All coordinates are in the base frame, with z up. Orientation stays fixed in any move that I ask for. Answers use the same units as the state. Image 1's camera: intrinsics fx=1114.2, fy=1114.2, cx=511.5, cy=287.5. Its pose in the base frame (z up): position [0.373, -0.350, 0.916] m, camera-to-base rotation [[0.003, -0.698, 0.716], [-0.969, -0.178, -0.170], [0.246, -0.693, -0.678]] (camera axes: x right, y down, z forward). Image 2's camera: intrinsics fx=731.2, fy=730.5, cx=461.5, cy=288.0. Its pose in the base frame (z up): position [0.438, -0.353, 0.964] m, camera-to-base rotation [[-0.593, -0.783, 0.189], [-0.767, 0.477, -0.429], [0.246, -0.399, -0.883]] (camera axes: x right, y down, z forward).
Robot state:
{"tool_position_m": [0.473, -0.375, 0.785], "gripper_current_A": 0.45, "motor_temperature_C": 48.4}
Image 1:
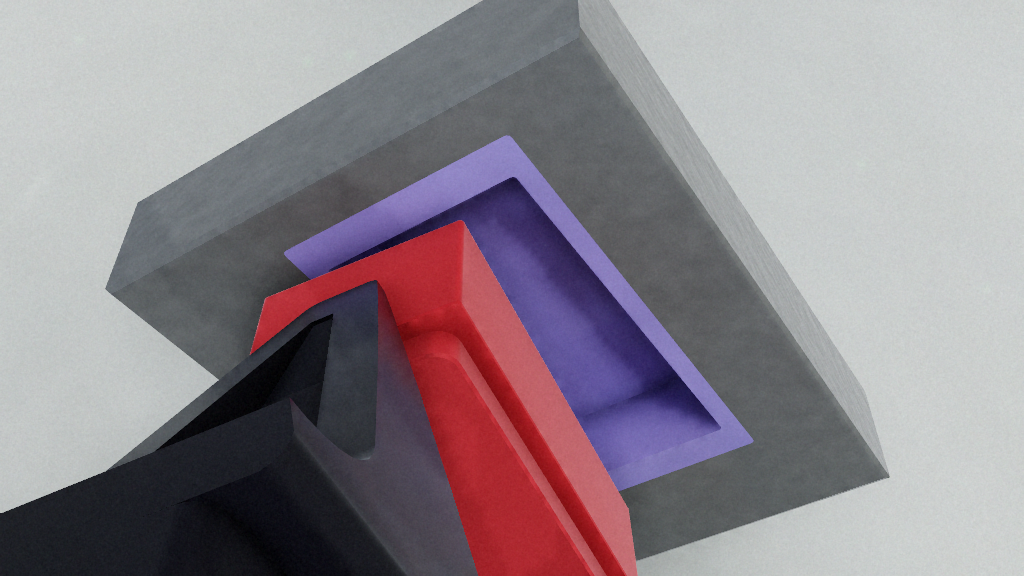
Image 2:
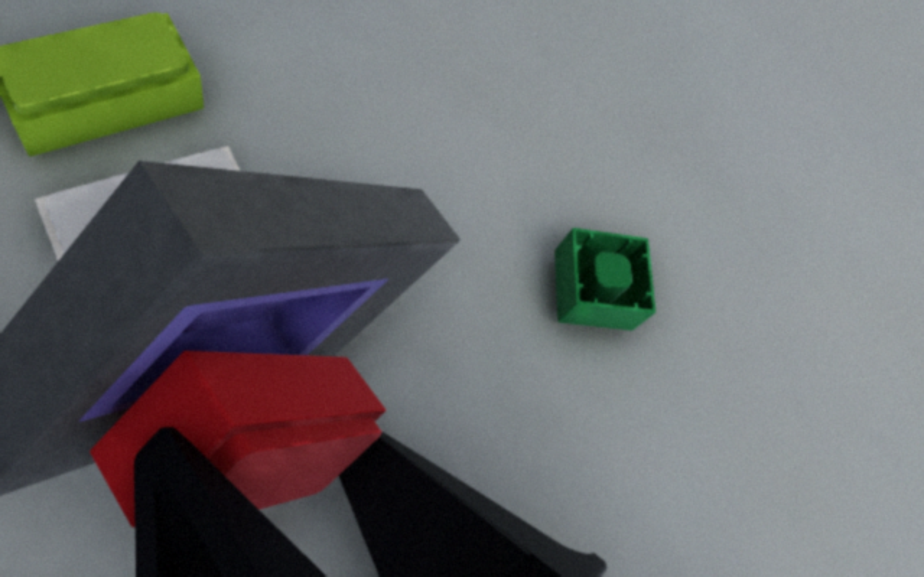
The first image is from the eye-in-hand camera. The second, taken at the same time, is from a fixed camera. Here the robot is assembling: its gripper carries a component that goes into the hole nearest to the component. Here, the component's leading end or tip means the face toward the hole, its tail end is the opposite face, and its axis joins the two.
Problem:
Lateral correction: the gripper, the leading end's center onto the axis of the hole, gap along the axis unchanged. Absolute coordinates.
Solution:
[0.473, -0.386, 0.792]
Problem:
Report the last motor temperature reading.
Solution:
48.4 C
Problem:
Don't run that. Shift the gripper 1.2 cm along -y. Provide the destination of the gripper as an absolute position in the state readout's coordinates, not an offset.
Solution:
[0.473, -0.387, 0.785]
